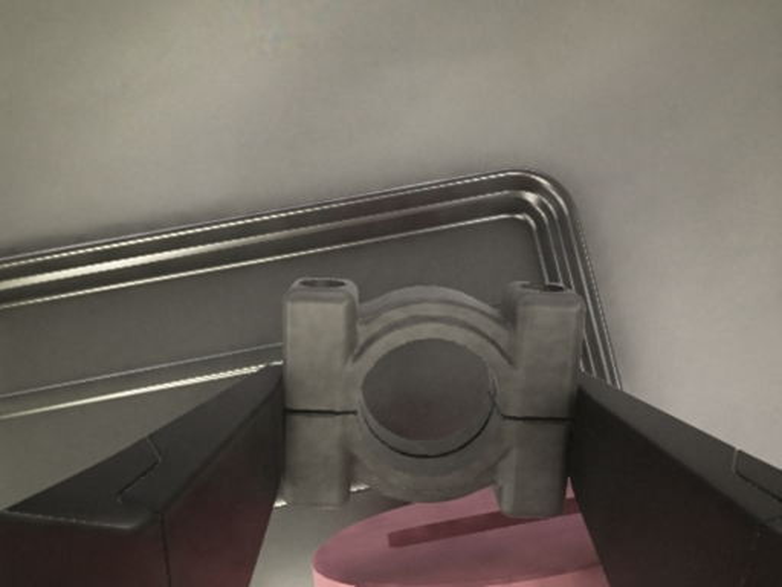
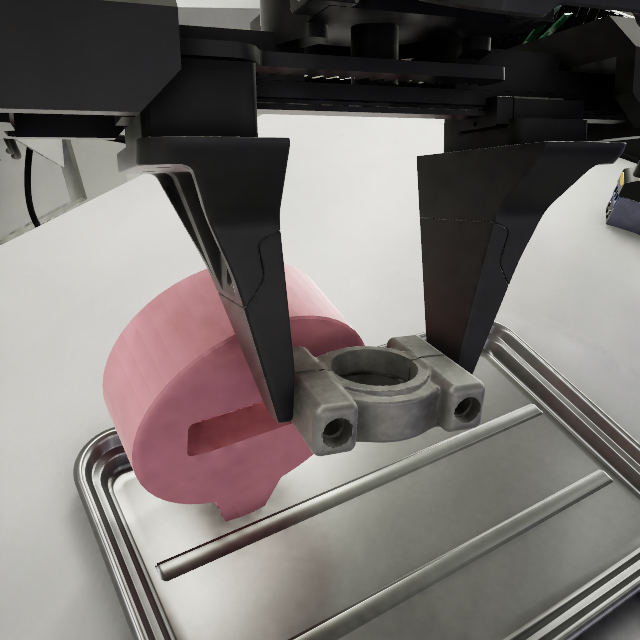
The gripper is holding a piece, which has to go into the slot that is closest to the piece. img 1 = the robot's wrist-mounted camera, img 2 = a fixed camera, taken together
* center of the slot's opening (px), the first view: (497, 519)
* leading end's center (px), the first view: (423, 498)
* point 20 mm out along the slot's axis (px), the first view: (480, 431)
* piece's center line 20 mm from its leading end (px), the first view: (428, 392)
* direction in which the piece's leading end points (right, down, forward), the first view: [-0.04, 0.98, 0.19]
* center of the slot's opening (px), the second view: (260, 418)
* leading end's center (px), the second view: (343, 360)
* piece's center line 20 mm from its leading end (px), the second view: (372, 388)
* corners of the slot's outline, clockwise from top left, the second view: (188, 424), (329, 380), (321, 413), (186, 459)
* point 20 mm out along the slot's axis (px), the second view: (288, 463)
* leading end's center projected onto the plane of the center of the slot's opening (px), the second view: (322, 333)
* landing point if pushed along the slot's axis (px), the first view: (436, 575)

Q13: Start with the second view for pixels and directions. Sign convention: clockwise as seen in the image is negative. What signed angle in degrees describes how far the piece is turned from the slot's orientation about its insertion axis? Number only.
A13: -2.6

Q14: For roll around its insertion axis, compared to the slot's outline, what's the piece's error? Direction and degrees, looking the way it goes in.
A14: Clockwise 2.6°

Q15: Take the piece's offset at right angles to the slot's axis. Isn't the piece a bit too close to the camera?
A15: Yes

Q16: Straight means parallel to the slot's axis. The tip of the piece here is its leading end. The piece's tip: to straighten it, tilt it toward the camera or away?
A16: Toward, by 23.6°.

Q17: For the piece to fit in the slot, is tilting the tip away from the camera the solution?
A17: No
